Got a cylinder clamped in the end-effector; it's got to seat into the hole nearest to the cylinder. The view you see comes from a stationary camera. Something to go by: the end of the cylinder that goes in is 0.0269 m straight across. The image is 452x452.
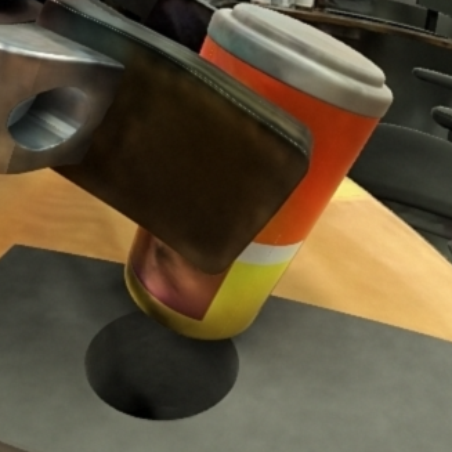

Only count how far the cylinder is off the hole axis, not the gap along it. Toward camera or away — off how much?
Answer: 13.9 mm away from the camera.
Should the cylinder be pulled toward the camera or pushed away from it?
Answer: pulled
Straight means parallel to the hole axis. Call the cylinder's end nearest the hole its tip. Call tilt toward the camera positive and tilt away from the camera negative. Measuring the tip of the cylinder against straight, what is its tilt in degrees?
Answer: -6°
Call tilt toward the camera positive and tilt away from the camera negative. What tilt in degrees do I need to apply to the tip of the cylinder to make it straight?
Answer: +6°
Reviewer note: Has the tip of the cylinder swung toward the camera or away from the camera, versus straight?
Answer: The tip has swung 6° away from the camera.
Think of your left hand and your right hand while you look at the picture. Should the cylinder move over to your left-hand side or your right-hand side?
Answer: It should move over to the left-hand side.
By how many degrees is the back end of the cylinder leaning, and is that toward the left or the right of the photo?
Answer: 17°, toward the right.
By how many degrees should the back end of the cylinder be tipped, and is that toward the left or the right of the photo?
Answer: 17°, toward the left.
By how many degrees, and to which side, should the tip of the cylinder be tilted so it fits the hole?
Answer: 17° to the right
